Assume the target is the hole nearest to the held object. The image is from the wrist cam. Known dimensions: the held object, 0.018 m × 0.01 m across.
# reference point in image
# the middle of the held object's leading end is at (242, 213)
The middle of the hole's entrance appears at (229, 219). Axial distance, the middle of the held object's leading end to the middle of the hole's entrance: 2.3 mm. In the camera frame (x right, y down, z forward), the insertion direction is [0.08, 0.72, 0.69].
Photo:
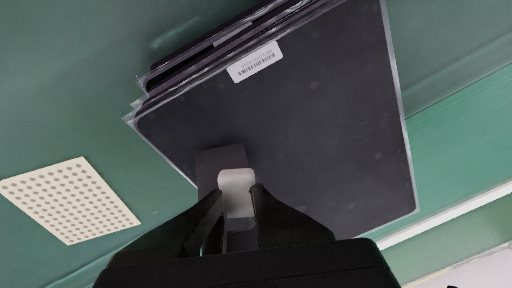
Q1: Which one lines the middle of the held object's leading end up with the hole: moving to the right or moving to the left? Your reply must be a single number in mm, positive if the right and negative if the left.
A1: -6.9
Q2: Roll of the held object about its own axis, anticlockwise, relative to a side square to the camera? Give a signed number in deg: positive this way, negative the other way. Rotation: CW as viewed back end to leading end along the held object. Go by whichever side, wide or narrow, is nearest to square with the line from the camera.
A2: -11.4
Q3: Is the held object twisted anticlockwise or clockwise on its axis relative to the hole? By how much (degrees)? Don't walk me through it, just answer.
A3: 12.3° clockwise
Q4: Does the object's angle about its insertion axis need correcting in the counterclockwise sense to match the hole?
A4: Yes.
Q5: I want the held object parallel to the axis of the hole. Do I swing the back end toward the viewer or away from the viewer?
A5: Toward
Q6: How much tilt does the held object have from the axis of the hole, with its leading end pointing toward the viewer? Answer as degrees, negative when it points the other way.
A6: 18.1
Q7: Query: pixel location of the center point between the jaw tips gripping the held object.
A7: (239, 195)
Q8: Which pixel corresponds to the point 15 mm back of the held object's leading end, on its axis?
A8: (238, 190)
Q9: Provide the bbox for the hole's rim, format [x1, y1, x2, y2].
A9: [209, 205, 250, 233]
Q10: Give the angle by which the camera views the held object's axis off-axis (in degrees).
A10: 51.6
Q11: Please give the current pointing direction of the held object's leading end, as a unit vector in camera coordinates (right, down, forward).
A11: [0.11, 0.90, 0.43]
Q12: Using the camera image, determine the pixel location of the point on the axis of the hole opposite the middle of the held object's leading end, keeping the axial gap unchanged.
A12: (229, 216)
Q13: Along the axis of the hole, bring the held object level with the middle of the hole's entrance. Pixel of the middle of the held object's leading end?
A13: (242, 215)
